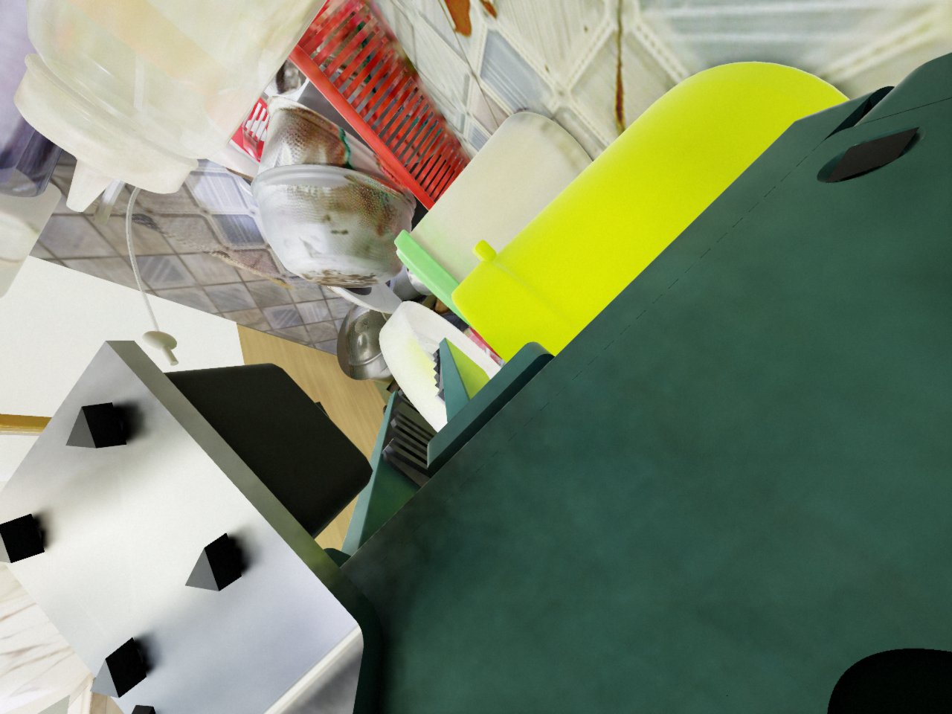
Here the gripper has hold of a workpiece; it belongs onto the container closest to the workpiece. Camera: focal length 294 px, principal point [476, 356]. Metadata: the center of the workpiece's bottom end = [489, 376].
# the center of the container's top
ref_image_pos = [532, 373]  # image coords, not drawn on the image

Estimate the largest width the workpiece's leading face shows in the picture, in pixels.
236
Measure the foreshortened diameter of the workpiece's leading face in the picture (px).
45
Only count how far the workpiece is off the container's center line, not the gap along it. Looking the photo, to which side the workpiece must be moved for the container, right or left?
Right
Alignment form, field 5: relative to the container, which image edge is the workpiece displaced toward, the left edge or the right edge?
Left edge
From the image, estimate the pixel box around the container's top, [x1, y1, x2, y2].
[450, 296, 622, 465]
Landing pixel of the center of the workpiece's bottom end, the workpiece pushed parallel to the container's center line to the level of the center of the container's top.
[512, 352]
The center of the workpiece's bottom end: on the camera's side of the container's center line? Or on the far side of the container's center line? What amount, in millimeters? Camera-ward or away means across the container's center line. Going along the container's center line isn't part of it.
Can't tell exactly from this view: somewhere between 16 mm to the camera's side and 11 mm to the far side. I'd look again from closer, or from another side.
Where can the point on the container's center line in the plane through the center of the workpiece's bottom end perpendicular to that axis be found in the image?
[508, 397]
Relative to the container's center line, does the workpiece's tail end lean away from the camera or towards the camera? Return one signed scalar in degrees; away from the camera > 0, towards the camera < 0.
0
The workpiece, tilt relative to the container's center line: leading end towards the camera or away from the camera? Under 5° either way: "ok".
ok
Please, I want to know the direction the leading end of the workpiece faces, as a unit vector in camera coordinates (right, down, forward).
[0.69, -0.71, -0.17]
